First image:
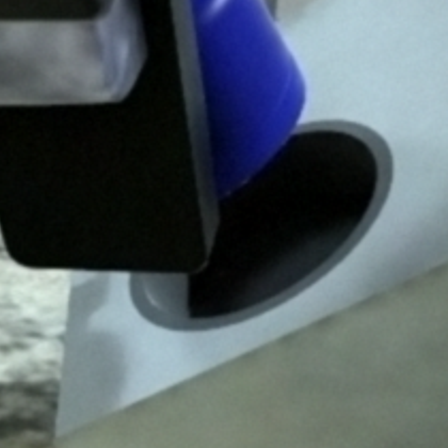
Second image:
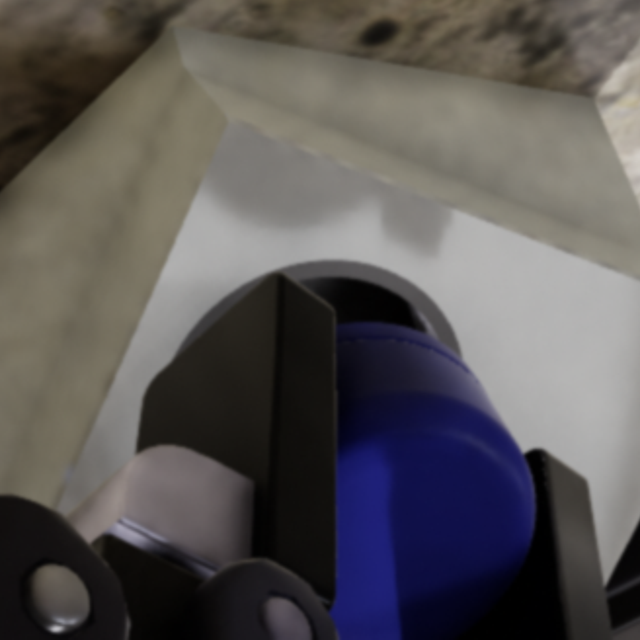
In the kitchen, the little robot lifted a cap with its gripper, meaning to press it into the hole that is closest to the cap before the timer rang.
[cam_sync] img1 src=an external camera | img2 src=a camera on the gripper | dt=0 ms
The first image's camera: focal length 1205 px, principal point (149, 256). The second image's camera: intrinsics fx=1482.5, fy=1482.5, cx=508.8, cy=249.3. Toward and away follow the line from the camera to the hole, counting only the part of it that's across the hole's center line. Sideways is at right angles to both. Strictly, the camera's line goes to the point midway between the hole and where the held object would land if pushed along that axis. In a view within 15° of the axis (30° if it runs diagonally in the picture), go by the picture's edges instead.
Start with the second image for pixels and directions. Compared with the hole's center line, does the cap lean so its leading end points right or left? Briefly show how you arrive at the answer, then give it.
Leading end at (350, 452)
10 mm back along its center line: (372, 503)
If it were straight, that would be at (379, 497)
The difference has a component of 8.7 px left
At about 10.21 px/mm, that's 8.7 / 10.21 = 0.9 mm
Its tail end leans asin(0.9 / 10) = 5° that way, so its leading end points right
Answer: Right
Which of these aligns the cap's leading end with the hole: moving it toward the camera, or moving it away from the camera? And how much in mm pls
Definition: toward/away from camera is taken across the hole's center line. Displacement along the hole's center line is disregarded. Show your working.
The second image: leading end at (350, 452), hole at (317, 408)
The first image: leading end at (182, 139), hole at (255, 219)
Let g be the gap along the axis, d the offset away from the second image's camera, and s the offset to the right in the second image
s ≈ 0.4 mm
In the second image it looks 5.8 mm out along the axis: 0.51 g + 0.86 d = 5.8
In the first image it looks 12.2 mm out along the axis: 0.86 g + 0.32 d + 0.4 s = 12.2
Solving: g = 14.7 mm, d = -2.0 mm
Answer: Away, 2.0 mm
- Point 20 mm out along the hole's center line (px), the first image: (170, 93)
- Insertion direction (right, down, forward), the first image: [0.52, 0.70, 0.49]
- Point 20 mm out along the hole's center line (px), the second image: (370, 490)
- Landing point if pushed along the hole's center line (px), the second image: (311, 393)
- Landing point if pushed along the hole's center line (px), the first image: (245, 231)
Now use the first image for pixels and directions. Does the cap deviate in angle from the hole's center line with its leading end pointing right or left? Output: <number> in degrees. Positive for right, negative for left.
-3
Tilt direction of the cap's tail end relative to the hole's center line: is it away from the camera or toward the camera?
Toward
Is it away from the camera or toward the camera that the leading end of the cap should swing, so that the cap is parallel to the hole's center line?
Toward
